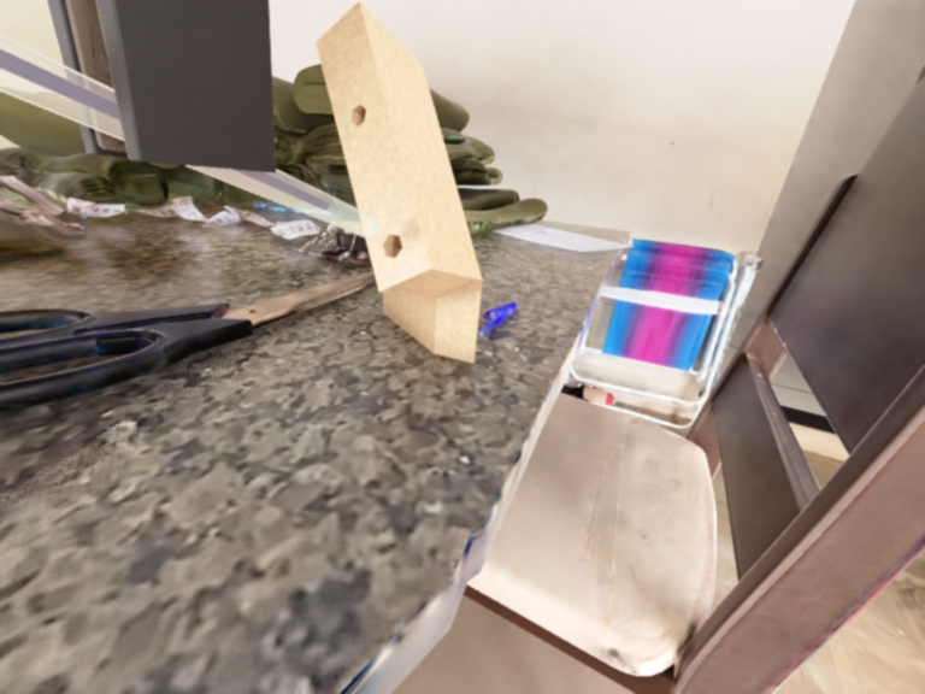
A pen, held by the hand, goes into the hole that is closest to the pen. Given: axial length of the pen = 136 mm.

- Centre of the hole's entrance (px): (392, 246)
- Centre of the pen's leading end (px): (371, 228)
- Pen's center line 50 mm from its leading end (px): (224, 163)
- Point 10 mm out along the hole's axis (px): (374, 241)
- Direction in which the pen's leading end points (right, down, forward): [0.45, 0.03, 0.89]
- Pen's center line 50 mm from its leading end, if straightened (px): (222, 181)
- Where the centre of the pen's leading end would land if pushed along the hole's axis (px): (393, 235)
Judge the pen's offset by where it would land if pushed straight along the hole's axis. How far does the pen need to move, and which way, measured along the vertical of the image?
3.8 mm toward the bottom
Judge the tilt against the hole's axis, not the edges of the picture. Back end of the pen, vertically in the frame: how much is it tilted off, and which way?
5°, up
